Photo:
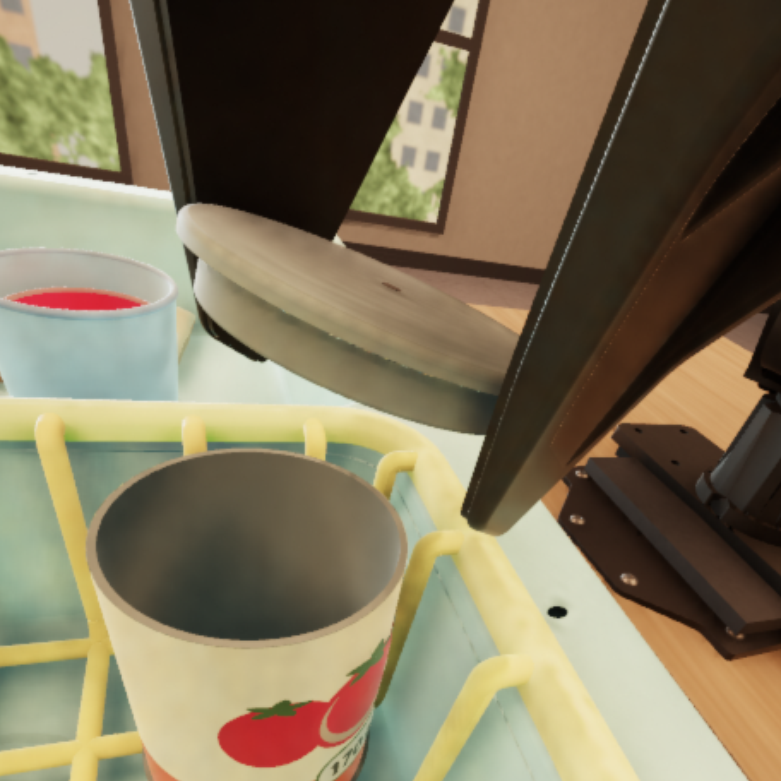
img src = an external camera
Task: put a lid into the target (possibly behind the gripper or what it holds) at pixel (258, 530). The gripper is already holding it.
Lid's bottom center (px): (371, 351)
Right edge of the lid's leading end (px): (514, 406)
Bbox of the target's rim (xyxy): [95, 453, 398, 641]
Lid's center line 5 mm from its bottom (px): (385, 309)
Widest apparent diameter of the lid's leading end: 355 px
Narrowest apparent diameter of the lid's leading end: 87 px
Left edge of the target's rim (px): (101, 517)
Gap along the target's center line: 27 mm
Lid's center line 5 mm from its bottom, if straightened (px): (377, 308)
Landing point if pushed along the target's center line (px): (347, 521)

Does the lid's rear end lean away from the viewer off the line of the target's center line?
Yes

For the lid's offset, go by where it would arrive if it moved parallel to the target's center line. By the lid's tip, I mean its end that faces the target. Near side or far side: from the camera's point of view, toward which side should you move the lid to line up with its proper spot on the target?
Near side

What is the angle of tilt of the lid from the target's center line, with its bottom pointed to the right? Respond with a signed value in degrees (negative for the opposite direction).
-12

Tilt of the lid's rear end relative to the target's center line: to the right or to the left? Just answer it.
Right

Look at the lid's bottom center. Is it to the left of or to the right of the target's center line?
Right

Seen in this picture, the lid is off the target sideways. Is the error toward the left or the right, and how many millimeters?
Toward the right, 13 mm
